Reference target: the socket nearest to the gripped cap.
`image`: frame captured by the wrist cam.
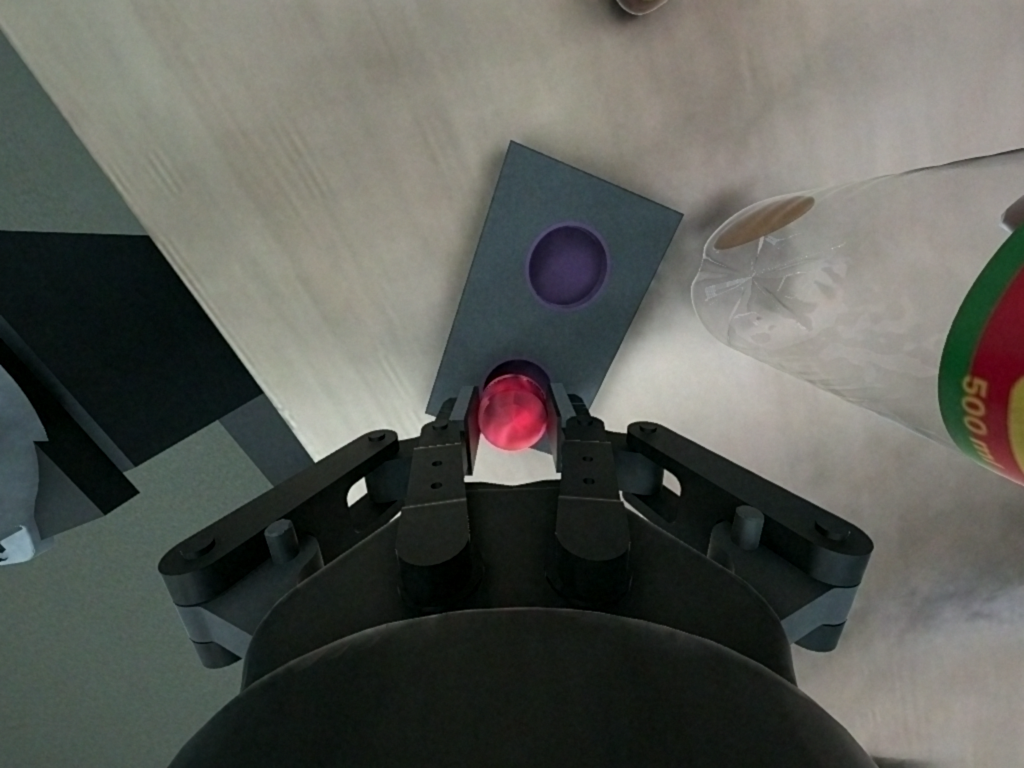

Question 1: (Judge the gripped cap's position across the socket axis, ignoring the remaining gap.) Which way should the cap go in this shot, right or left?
It should go right.
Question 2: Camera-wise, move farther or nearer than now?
Nearer
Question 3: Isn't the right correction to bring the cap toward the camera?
Yes
